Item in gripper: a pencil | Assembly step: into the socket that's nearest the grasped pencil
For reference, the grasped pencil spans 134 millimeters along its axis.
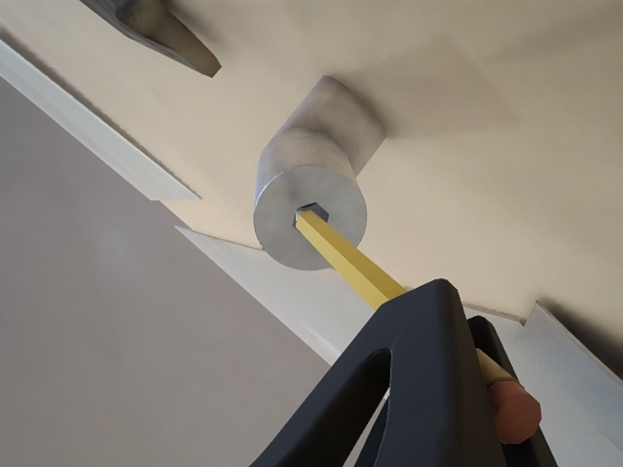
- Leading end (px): (296, 212)
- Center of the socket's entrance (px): (310, 220)
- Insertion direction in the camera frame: [-0.06, -0.38, 0.92]
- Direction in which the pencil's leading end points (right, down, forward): [-0.22, -0.22, 0.95]
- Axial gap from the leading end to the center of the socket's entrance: 3 mm
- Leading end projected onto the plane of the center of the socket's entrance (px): (296, 209)
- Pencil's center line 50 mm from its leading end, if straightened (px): (304, 282)

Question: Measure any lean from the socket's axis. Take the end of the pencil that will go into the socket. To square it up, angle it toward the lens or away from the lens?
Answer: Toward the lens

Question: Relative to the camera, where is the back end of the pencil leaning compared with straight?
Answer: Toward the camera

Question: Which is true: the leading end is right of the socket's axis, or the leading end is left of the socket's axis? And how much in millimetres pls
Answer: Left, 4 mm

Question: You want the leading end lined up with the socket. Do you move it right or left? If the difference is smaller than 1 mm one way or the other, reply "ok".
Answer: Right

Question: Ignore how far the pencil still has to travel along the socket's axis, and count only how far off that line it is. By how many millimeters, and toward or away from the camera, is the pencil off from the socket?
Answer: 4 mm toward the camera.

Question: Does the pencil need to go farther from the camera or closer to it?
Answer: Farther from the camera, by 4 mm.

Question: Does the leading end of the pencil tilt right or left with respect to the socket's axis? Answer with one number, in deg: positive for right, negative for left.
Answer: -11

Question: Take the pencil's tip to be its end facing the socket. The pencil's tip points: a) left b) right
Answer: a
